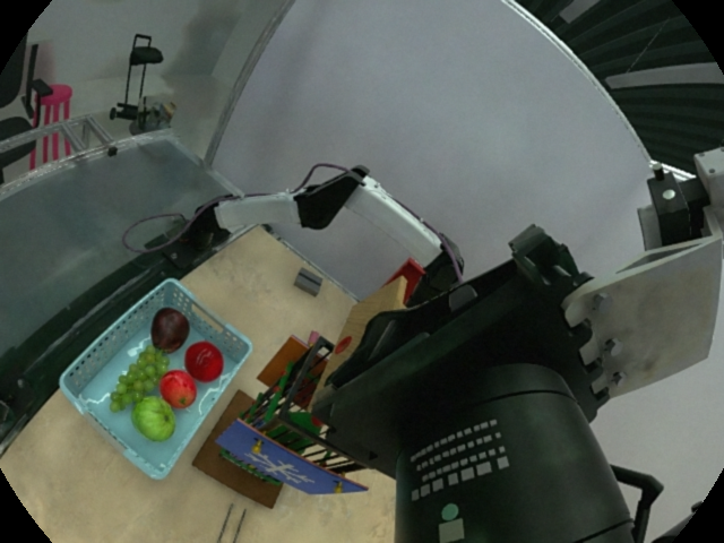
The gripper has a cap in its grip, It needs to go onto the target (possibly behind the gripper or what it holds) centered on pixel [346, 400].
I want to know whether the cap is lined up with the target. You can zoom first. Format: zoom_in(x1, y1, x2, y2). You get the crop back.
zoom_in(210, 220, 500, 510)
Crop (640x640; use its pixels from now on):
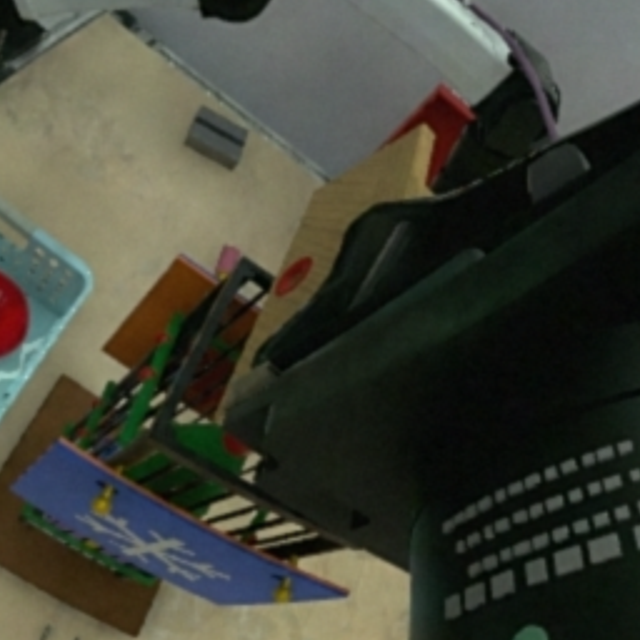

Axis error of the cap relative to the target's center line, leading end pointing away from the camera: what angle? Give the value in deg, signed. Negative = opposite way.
-7.1

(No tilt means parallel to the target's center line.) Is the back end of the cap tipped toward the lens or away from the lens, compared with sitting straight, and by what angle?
Away from the lens, 7.1°

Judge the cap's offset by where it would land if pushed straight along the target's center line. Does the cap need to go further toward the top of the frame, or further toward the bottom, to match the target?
Further toward the top

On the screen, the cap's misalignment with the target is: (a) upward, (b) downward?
(b) downward

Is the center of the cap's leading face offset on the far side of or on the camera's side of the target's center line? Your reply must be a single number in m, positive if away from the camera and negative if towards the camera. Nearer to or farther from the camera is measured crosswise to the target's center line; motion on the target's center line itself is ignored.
0.0054

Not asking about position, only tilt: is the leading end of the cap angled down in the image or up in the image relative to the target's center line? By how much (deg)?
up, 9.0°

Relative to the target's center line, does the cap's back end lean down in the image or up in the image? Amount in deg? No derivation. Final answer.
down, 9.0°
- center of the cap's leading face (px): (375, 376)
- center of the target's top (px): (301, 398)
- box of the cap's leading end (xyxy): [212, 191, 472, 562]
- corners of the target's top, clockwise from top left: (243, 253), (412, 363), (369, 550), (147, 436)
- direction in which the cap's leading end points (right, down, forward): [-0.71, 0.50, 0.50]
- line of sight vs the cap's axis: 52.2°
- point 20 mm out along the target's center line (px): (329, 382)
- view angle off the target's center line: 37.7°
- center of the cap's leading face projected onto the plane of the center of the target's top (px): (319, 407)
